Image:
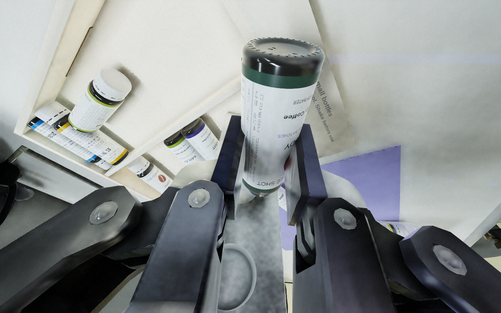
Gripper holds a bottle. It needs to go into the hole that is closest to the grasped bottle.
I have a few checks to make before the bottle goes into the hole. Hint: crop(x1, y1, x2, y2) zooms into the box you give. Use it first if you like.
crop(140, 0, 430, 290)
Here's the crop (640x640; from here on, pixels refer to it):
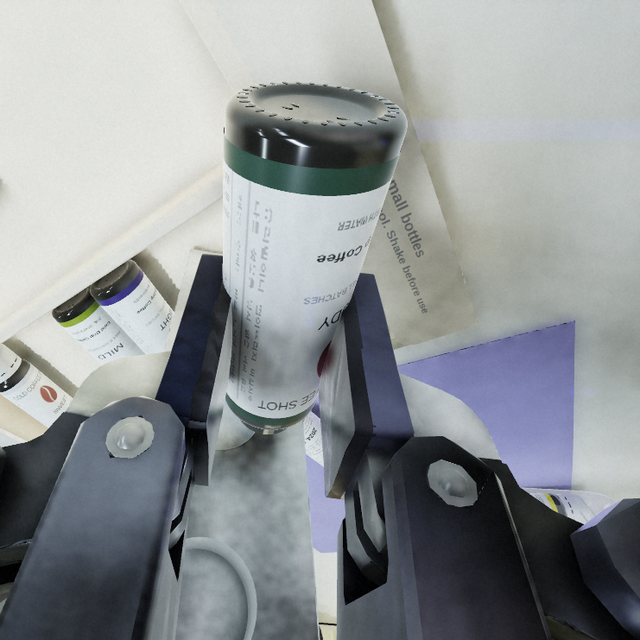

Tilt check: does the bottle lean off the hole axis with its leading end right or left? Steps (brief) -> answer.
Leading end at (266, 407)
50 mm back along its center line: (293, 241)
If it were straight, that would be at (329, 247)
The difference has a component of 36.2 px left
At about 5.99 px/mm, that's 36.2 / 5.99 = 6.0 mm
Its rear end leans asin(6.0 / 50) = 7° that way, so its leading end points right
Answer: Right

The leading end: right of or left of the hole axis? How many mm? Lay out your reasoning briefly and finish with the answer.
Leading end at (266, 407), hole at (218, 410)
Gap along the axis ≈ 7.1 mm
Pushed straight in, it lands at (260, 421)
Its miss has a component of 43.6 px right
Scale that way ≈ 3.53 px/mm
Offset = 43.6 / 3.53 = 12.4 mm
Answer: Right, 12.4 mm

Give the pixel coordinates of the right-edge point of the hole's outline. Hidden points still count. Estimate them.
(259, 422)

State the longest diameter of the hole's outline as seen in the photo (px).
85 px

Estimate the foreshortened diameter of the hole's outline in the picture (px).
73 px

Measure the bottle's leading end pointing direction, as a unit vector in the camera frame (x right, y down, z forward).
[-0.05, 0.68, 0.73]

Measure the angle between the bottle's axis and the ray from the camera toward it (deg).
34 degrees

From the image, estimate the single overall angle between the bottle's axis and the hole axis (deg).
7 degrees

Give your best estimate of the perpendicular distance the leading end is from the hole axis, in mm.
12.4 mm
